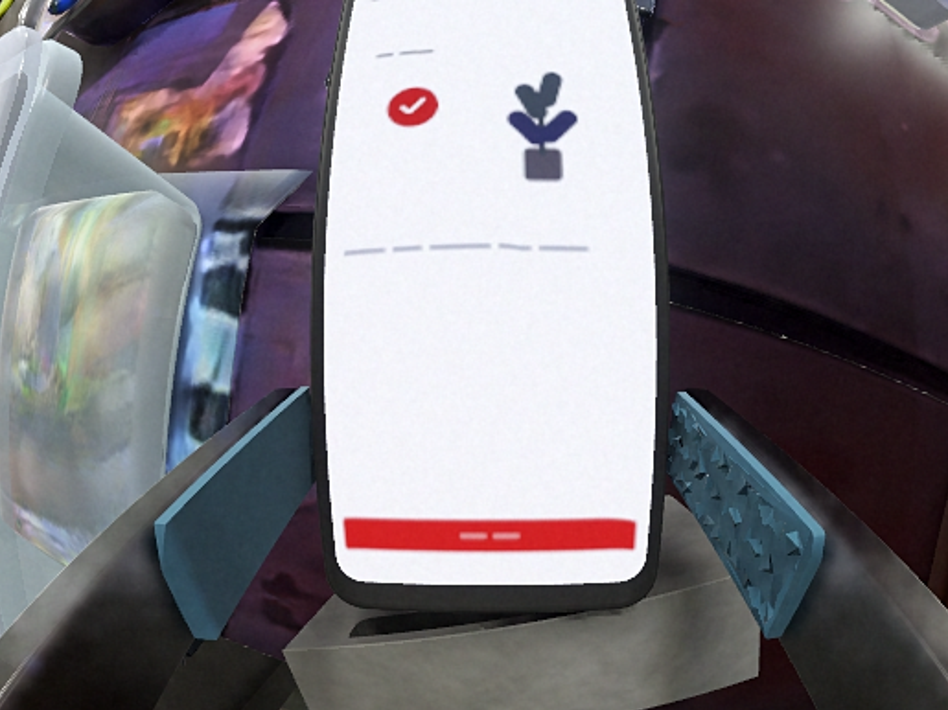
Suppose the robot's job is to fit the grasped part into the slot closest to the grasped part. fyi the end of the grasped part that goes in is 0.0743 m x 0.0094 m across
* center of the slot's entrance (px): (488, 611)
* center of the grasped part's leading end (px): (491, 606)
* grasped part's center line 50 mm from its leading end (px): (489, 381)
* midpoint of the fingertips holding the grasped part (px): (489, 429)
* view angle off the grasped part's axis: 62°
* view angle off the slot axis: 64°
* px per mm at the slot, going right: 3.9
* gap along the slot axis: 7 mm
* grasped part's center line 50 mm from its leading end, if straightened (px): (437, 387)
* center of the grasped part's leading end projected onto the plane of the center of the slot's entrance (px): (497, 631)
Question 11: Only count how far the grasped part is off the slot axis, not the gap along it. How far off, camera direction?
12 mm too close to the camera.
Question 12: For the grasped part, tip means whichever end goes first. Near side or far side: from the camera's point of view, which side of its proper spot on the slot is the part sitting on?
Near side
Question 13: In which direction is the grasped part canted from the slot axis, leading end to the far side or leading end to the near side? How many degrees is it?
far side, 4°
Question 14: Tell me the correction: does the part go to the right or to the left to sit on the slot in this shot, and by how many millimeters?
To the left, 1 millimeter
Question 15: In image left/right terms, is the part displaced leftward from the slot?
No
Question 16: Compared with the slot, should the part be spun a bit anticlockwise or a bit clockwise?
clockwise
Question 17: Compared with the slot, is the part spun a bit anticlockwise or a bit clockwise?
anticlockwise
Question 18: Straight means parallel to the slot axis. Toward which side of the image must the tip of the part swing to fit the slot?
Right
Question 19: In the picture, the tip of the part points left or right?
left
